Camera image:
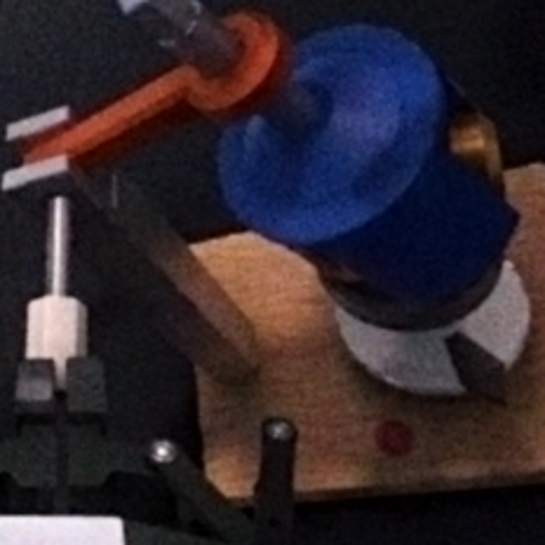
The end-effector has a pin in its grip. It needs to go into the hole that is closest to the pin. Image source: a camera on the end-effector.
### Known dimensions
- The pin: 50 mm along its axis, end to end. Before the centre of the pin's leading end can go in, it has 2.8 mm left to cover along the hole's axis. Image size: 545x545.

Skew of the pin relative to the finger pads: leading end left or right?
right
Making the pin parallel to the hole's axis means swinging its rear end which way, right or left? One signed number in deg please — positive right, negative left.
0
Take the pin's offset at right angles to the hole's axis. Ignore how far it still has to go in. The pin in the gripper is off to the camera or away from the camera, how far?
To the camera, 4.1 mm.
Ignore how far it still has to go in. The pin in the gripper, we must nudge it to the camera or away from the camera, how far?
Away from the camera, 4.1 mm.
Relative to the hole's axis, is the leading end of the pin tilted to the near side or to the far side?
near side
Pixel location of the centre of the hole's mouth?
[52, 198]
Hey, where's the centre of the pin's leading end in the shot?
[60, 199]
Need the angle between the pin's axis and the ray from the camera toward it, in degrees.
66
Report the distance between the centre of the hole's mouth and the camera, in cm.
20.0 cm
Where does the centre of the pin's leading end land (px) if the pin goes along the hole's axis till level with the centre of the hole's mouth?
[61, 190]
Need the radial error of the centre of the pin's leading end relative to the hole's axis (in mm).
4.7
